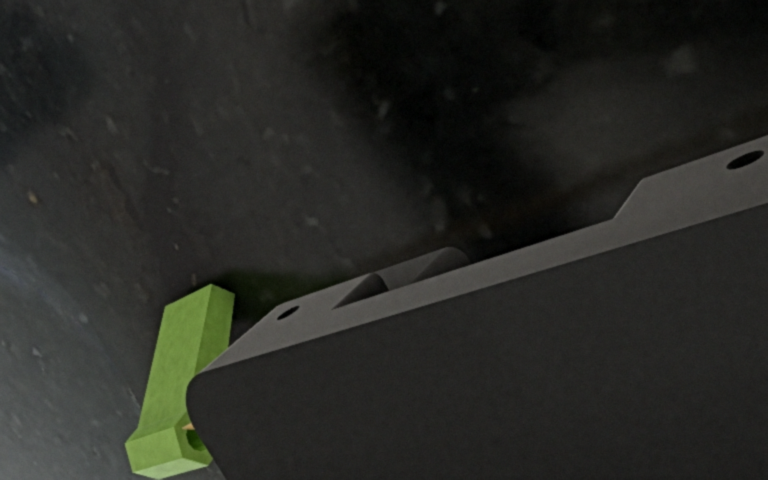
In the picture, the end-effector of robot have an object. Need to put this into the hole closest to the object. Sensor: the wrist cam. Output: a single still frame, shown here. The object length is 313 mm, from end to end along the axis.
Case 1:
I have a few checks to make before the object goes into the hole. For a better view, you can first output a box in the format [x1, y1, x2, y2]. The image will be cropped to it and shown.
[110, 350, 230, 470]
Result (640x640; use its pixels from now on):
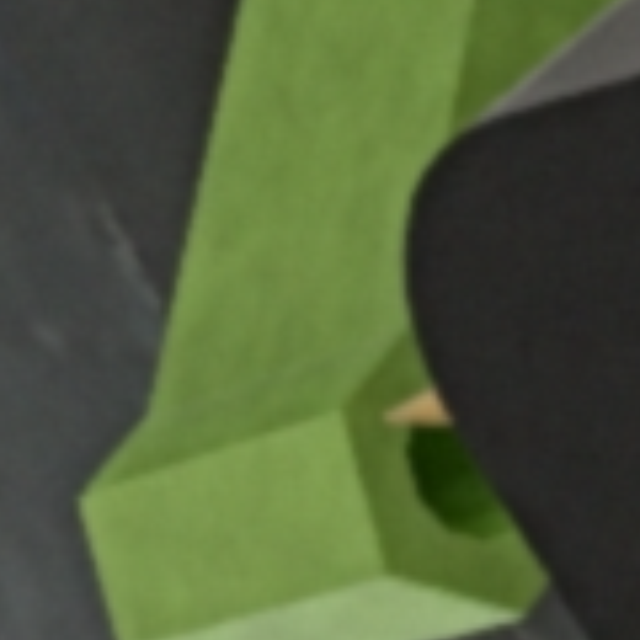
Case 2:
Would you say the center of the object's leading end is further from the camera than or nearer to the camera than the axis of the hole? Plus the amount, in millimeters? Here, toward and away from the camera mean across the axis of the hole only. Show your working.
Leading end at (387, 417), hole at (479, 454)
Gap along the axis ≈ 1.0 mm
Pushed straight in, it lands at (377, 421)
Its miss has a component of 88.8 px nearer to the camera
Scale that way ≈ 15.01 px/mm
Offset = 88.8 / 15.01 = 5.9 mm
Answer: nearer, 5.9 mm
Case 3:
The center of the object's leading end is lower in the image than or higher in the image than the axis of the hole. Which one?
higher
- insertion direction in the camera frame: [-0.70, 0.32, 0.64]
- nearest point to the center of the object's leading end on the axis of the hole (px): (489, 450)
